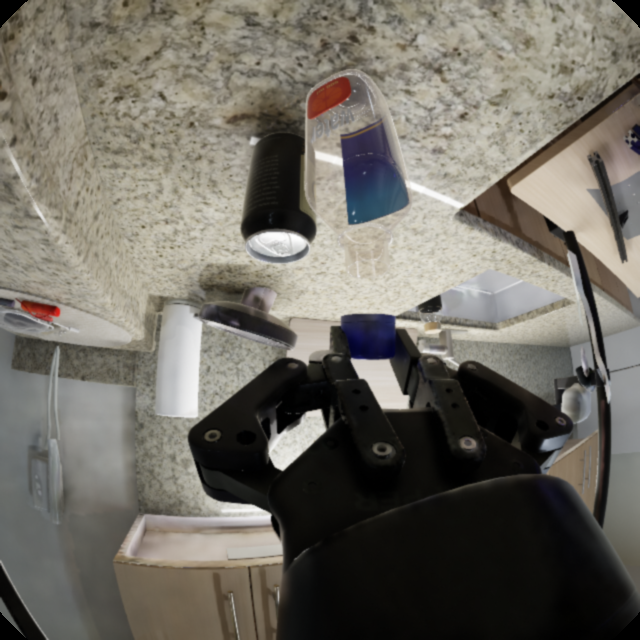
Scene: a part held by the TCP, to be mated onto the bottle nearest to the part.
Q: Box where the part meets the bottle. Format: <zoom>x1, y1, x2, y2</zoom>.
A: <zoom>290, 200, 470, 380</zoom>
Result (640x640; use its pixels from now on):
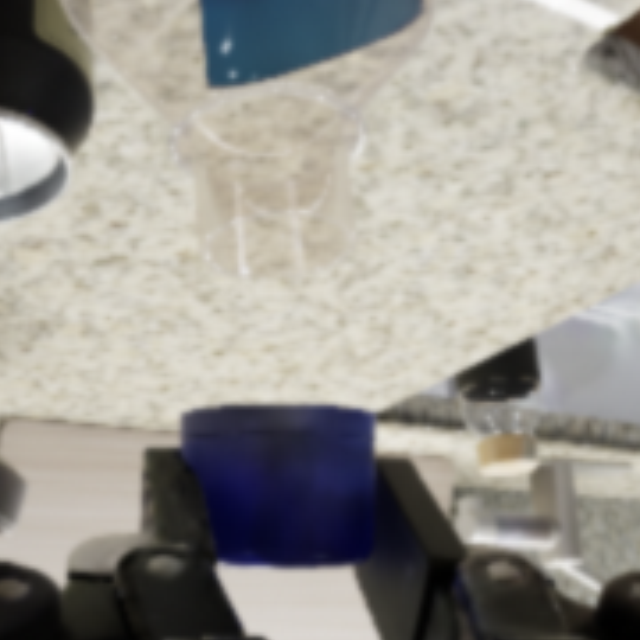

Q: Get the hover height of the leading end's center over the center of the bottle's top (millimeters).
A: 25

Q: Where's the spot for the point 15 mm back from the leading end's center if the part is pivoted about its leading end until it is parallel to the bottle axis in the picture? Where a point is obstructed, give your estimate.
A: (283, 509)

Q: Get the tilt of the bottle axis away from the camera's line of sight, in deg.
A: 64

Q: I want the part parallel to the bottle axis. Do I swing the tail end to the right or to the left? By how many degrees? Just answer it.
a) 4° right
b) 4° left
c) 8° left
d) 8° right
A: a

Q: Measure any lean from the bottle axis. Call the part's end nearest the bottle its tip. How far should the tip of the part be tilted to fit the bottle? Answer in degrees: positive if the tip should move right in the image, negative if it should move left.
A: -4°

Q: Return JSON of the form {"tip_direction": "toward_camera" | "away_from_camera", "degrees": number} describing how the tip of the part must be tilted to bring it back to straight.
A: {"tip_direction": "away_from_camera", "degrees": 10}

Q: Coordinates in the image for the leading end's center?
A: (277, 414)

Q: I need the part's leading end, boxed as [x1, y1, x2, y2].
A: [179, 403, 375, 424]

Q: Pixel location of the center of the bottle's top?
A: (278, 246)

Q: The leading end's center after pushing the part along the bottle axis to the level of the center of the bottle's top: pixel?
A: (266, 268)

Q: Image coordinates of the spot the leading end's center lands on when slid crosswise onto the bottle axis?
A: (290, 398)

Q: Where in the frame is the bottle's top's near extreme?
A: (275, 208)

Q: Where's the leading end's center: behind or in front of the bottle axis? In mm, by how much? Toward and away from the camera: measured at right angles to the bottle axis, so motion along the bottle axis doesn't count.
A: 8 mm behind

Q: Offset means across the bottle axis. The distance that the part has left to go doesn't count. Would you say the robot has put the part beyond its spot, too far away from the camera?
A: Yes

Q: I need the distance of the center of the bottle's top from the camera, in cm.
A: 16.8 cm

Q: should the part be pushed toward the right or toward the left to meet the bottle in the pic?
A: toward the right

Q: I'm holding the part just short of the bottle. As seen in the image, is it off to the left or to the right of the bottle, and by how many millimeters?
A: To the left, 2 mm
